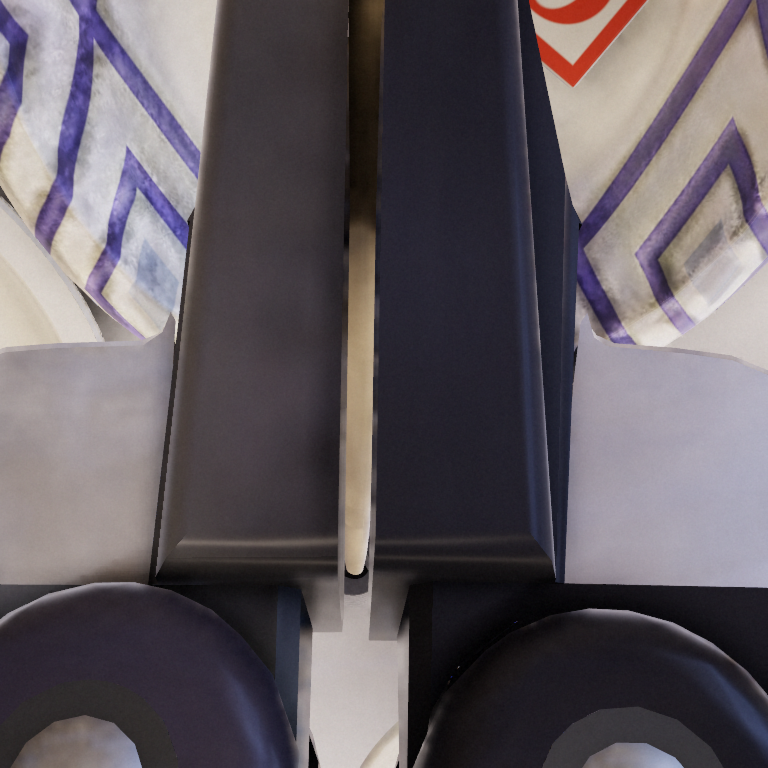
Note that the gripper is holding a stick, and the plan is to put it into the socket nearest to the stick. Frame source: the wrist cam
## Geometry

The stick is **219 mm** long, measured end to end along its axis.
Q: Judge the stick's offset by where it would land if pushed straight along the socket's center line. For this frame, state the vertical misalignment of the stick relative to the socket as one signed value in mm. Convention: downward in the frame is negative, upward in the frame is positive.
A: -2 mm
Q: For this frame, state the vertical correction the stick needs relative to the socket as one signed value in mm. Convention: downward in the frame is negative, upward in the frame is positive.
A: +2 mm
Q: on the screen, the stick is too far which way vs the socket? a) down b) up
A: a
